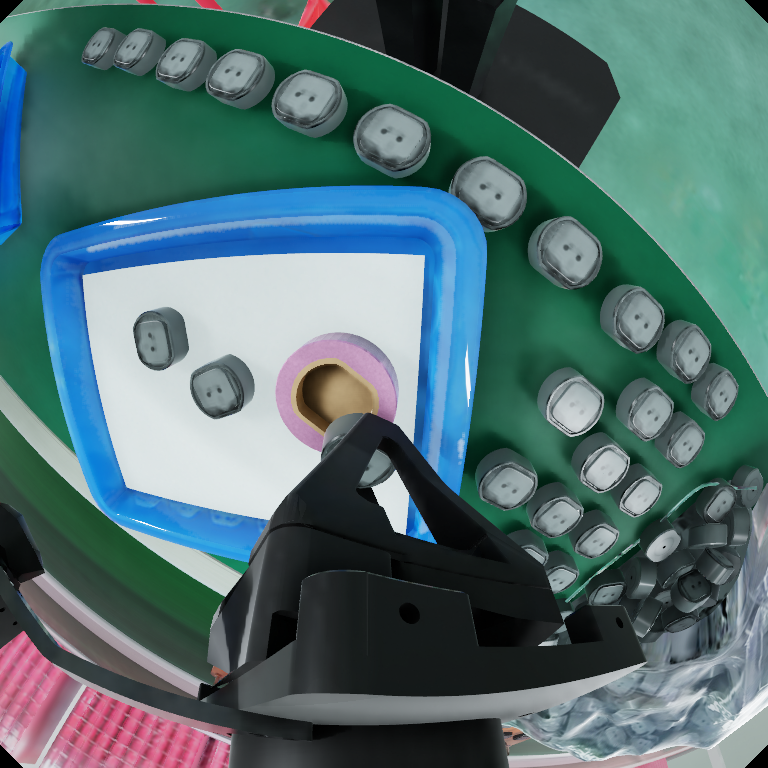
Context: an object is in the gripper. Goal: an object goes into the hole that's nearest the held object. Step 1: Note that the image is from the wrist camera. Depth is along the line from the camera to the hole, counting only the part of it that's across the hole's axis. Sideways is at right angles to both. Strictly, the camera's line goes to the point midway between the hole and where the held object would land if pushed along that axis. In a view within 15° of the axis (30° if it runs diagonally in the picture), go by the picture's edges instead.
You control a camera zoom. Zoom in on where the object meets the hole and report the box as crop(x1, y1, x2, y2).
crop(250, 320, 500, 570)
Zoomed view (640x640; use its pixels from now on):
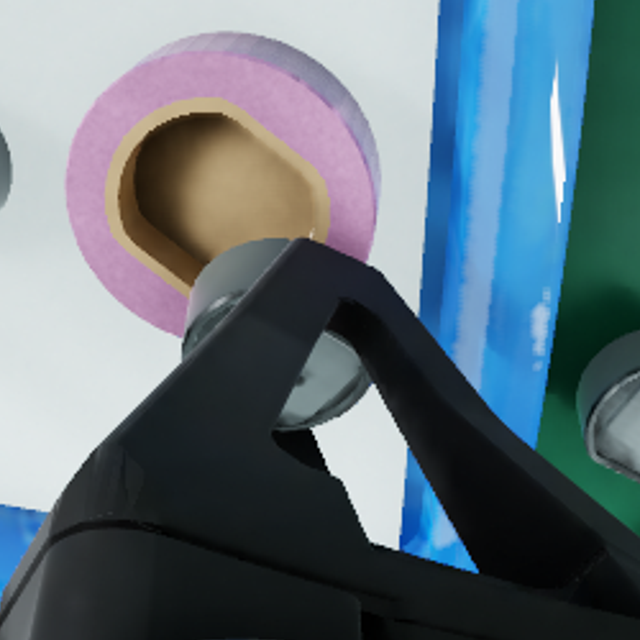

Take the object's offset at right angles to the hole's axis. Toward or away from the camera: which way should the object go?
Toward the camera

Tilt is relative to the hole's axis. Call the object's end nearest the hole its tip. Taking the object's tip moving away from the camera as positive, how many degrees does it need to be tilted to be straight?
7°

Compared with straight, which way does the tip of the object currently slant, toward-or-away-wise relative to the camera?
Toward the camera

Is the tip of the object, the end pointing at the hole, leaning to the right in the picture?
No

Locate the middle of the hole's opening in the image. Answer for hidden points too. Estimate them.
(214, 209)

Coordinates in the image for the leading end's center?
(281, 308)

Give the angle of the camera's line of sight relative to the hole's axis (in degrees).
26

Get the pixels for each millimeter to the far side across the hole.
5.9

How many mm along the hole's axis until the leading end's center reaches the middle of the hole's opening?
4.1 mm

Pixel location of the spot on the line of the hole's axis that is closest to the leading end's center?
(208, 219)
